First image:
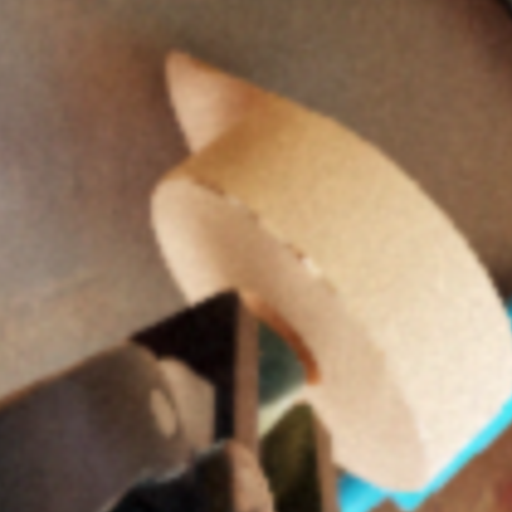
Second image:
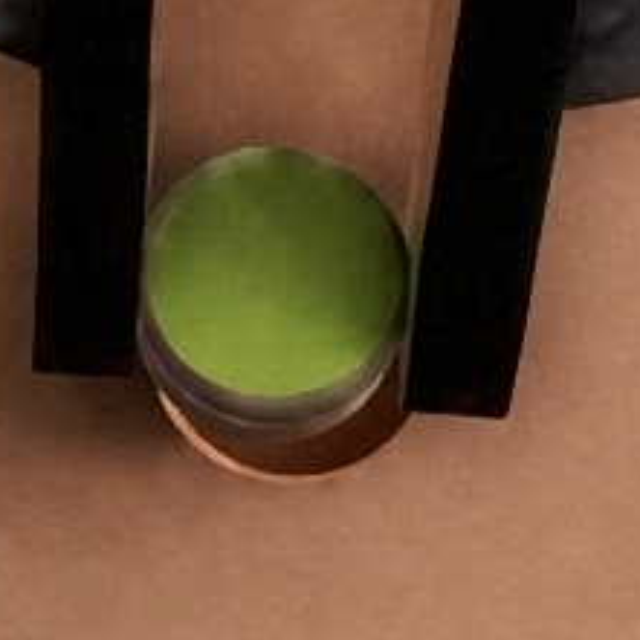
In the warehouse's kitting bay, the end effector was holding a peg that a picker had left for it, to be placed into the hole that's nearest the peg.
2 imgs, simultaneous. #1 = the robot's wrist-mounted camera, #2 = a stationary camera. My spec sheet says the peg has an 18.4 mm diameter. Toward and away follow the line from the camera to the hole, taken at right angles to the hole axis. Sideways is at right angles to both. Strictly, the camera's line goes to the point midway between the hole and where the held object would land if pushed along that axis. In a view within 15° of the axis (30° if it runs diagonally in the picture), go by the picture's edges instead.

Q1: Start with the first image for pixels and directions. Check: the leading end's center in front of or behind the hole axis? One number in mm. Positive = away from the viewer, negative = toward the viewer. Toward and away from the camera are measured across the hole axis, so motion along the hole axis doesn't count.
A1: -2.5

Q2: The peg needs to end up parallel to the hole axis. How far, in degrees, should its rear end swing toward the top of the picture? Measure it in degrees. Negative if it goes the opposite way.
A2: +6

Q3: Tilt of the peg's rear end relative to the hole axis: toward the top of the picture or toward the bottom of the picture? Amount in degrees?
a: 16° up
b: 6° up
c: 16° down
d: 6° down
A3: d

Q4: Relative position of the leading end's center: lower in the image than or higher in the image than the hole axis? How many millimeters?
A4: higher, 0.5 mm

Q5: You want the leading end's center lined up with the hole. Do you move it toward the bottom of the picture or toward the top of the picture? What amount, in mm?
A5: down, 0.5 mm

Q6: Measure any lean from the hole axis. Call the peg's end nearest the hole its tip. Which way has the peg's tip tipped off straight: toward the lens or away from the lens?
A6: Away from the lens, by 4°.

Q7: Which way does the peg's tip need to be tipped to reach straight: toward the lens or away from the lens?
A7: Toward the lens, by 4°.
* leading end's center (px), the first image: [264, 346]
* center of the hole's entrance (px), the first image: [277, 339]
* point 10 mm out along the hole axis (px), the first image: [233, 378]
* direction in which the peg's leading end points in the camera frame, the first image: [0.64, -0.62, 0.45]
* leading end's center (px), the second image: [265, 314]
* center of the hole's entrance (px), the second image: [290, 341]
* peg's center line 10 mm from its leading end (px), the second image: [269, 298]
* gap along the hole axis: 3.3 mm
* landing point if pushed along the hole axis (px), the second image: [267, 313]
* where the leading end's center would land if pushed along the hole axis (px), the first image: [279, 333]

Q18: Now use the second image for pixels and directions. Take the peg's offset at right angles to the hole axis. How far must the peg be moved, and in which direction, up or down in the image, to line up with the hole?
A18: 2.0 mm down
